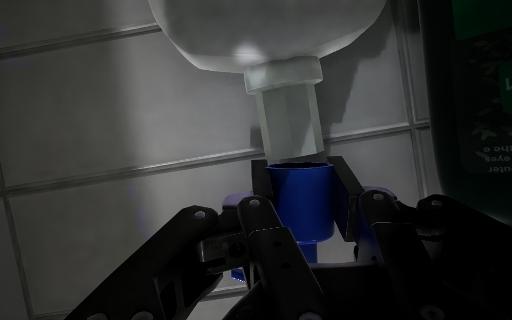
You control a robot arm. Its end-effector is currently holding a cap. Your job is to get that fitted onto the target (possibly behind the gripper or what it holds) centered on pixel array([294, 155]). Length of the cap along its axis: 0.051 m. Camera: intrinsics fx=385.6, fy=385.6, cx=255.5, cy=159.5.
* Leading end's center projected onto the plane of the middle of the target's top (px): (296, 154)

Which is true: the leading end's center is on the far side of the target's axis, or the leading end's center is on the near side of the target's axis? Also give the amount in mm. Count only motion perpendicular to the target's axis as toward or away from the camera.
Unclear from this view: somewhere between 9.0 mm to the near side and 14.0 mm to the far side. I'd look again from closer, or from another side.

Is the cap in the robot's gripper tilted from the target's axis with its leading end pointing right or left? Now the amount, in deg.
Right, 7°

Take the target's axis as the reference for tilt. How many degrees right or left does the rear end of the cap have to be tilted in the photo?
7° right.
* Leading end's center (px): (298, 165)
